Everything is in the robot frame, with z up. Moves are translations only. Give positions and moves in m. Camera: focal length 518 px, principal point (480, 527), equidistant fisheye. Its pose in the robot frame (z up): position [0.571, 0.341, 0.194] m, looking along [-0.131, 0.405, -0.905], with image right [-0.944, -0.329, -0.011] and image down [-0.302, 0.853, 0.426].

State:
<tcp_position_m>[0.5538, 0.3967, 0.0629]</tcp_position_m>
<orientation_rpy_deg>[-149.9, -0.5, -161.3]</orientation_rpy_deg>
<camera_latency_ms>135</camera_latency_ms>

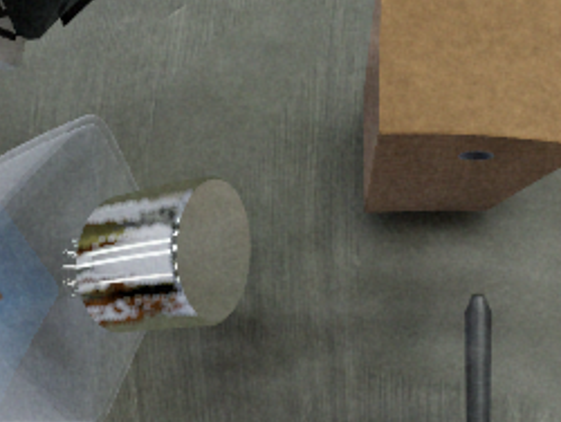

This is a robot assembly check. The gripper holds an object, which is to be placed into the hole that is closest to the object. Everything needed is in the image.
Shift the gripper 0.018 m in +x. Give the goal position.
[0.5718, 0.3967, 0.0629]
